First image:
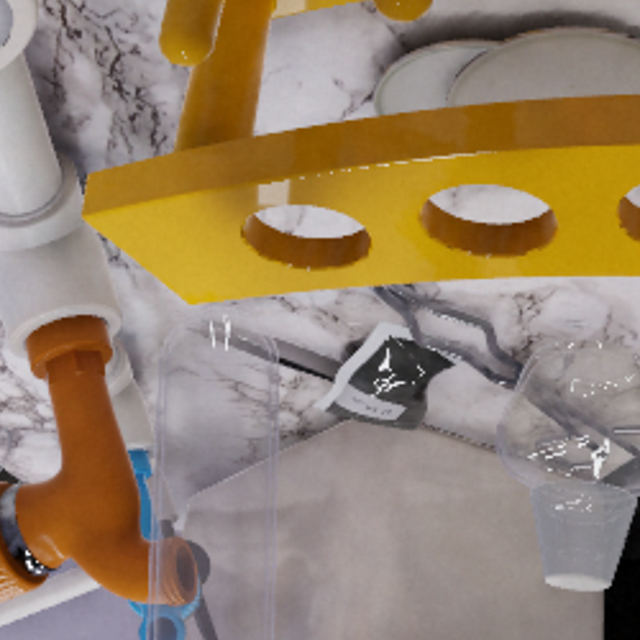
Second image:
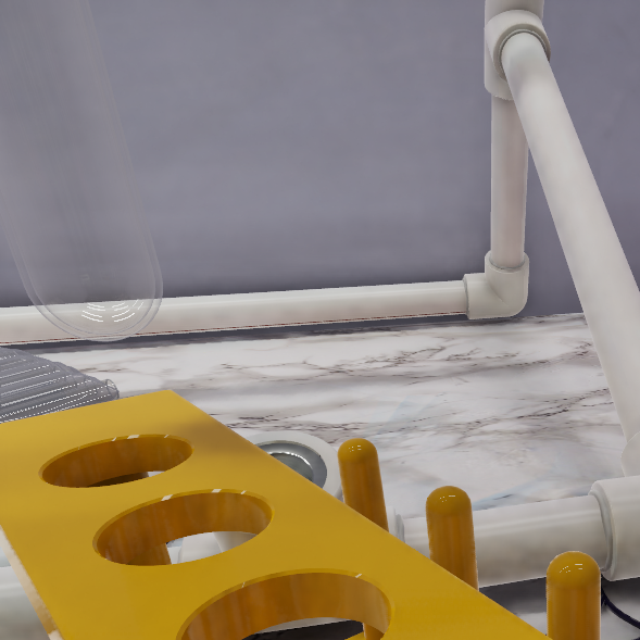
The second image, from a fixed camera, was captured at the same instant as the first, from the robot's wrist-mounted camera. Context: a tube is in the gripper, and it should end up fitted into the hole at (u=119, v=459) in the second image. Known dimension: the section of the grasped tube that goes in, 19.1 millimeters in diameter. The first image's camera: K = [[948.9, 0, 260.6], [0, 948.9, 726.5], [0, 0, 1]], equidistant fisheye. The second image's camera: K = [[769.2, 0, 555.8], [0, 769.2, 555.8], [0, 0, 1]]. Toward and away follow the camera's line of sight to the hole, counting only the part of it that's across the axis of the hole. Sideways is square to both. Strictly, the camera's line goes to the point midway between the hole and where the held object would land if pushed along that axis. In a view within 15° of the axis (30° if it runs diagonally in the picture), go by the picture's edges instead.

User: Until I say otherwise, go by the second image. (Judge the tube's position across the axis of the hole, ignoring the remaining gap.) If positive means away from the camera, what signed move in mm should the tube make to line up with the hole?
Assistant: -11.7 mm
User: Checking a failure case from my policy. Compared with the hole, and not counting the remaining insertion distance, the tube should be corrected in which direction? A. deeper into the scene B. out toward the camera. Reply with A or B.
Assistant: B
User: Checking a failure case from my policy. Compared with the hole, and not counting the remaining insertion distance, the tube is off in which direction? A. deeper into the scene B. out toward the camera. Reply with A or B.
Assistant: A
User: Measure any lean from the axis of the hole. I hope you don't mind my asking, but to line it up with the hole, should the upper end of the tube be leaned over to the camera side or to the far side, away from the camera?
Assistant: Far side
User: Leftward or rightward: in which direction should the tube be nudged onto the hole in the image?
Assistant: Leftward
